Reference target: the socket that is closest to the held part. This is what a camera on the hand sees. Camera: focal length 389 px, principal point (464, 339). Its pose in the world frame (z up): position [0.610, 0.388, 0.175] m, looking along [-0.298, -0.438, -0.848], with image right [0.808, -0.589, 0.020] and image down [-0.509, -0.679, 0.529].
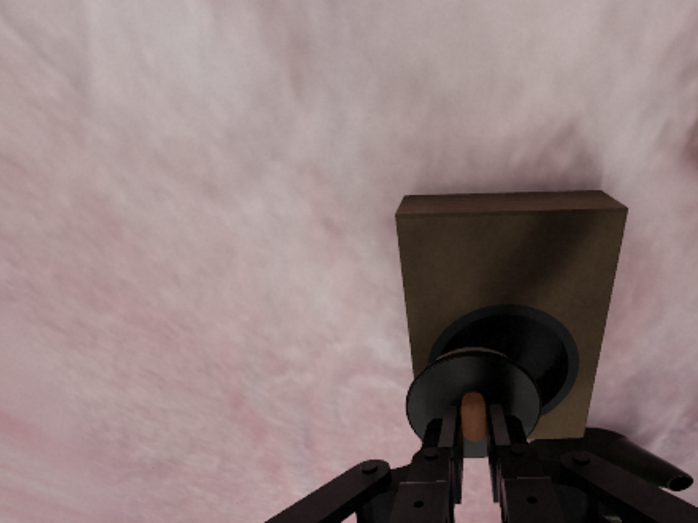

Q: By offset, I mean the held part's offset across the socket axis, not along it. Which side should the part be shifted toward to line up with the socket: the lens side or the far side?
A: the lens side
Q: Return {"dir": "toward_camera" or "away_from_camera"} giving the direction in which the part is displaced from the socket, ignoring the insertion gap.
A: {"dir": "away_from_camera"}
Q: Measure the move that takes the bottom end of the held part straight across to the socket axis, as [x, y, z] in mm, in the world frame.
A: [16.2, -1.3, 0.0]
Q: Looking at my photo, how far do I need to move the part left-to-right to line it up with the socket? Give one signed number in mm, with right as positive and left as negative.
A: +14.8 mm
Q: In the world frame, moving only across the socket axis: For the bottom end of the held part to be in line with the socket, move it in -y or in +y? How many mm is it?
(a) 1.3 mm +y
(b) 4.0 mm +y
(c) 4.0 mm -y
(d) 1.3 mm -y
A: d
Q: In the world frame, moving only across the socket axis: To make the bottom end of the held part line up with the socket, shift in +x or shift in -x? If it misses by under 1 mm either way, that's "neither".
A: +x
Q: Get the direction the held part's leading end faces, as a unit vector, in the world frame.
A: [-0.01, -0.03, -1.00]
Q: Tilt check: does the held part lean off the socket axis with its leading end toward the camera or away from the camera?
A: away
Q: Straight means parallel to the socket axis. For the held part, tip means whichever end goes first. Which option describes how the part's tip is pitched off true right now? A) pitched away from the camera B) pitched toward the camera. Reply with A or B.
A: A
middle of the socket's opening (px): (503, 371)
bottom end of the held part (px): (472, 391)
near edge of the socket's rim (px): (498, 315)
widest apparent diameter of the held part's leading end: 106 px
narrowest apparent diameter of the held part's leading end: 84 px
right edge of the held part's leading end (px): (525, 386)
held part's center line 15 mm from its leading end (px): (473, 413)
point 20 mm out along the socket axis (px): (508, 400)
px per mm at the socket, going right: 2.2
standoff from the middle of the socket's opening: 3.5 mm
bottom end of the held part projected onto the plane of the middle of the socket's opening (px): (472, 386)
